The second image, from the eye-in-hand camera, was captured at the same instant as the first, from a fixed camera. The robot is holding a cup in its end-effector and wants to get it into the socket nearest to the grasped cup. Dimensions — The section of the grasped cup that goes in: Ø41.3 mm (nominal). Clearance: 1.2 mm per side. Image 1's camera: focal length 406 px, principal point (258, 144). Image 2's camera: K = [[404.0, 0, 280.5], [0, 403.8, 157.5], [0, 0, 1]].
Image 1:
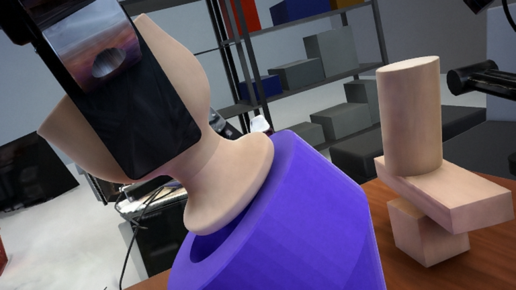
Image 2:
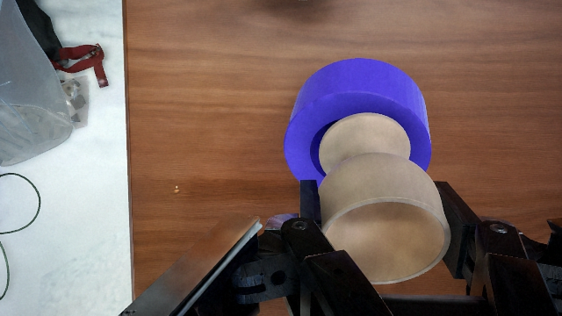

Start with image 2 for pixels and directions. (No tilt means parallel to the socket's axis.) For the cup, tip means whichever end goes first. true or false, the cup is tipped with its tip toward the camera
false
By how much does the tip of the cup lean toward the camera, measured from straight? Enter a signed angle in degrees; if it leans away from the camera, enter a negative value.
-1.8°
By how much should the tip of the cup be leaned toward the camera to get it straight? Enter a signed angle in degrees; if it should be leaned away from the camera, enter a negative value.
1.8°
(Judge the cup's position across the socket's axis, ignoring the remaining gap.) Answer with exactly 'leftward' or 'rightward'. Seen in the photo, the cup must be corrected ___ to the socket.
leftward
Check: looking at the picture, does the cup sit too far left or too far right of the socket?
Too far right
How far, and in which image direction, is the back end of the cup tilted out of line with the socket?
8.8° to the right
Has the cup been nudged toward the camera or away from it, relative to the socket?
Toward it
